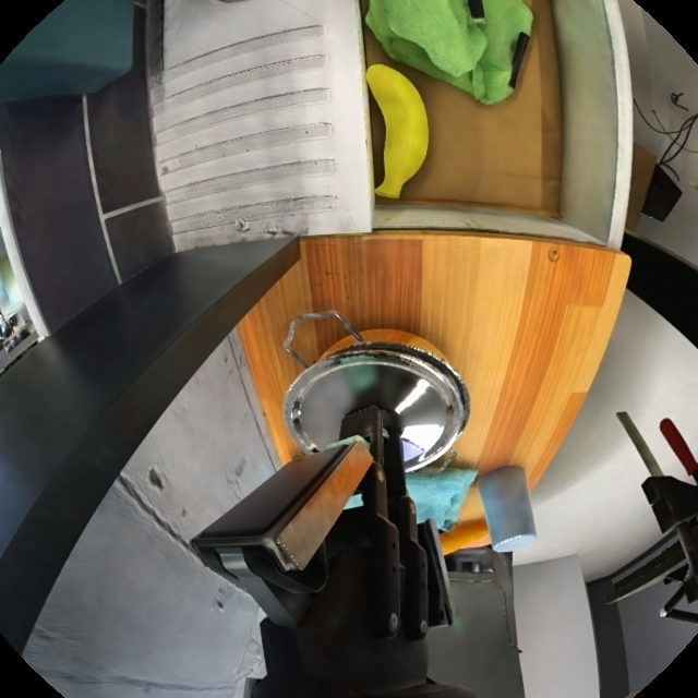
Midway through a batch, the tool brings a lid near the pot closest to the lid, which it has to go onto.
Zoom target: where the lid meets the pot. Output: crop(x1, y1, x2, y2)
crop(160, 190, 540, 570)
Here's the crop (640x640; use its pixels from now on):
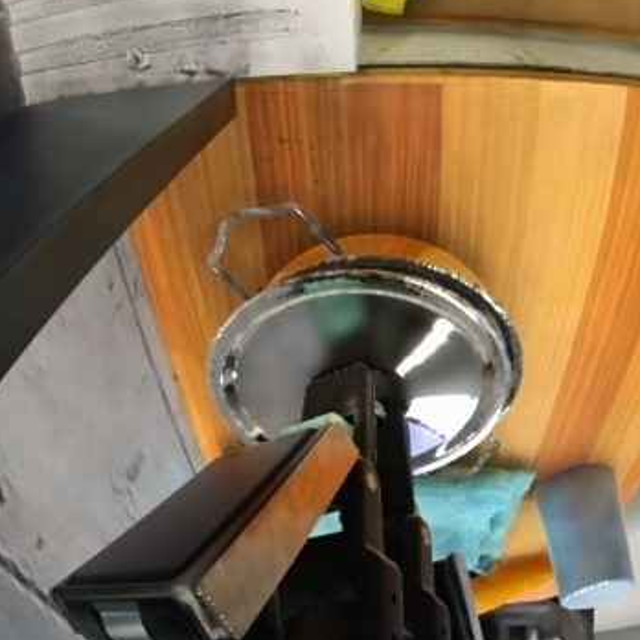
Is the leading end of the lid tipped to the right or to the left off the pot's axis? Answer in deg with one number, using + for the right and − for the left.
-1
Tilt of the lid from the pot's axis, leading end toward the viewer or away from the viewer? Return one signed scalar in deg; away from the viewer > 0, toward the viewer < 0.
0
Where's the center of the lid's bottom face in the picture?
(358, 391)
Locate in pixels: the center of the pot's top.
(374, 384)
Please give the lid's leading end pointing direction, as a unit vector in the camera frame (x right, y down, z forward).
[0.09, -0.55, 0.83]
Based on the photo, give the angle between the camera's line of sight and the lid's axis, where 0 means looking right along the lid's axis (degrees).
47°
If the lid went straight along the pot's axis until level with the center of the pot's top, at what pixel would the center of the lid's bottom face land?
(358, 384)
